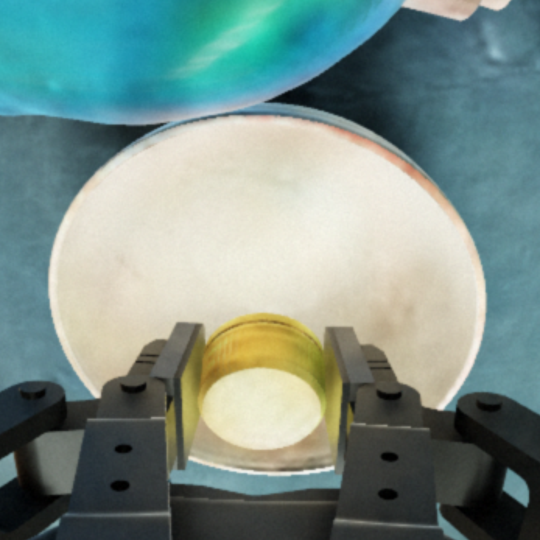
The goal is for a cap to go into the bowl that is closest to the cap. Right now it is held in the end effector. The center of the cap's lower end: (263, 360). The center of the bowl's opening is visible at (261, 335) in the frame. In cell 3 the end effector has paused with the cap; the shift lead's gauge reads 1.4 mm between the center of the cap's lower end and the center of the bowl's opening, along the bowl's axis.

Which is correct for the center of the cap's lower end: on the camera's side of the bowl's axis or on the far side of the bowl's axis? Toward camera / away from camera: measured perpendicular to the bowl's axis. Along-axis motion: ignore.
far side
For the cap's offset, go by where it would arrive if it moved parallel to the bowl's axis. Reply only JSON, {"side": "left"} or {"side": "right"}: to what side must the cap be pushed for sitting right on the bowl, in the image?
{"side": "left"}
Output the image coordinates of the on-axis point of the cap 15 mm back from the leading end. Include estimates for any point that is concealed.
(262, 400)
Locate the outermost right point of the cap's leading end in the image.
(323, 365)
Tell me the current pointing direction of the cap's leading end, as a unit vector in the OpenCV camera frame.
[0.01, -0.46, 0.89]
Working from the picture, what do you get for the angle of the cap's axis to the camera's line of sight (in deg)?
41°
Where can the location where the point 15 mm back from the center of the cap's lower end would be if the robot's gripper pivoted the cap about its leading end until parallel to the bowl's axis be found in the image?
(258, 400)
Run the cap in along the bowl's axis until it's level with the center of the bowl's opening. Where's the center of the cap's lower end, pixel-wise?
(264, 357)
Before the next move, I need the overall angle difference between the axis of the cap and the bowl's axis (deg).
4°
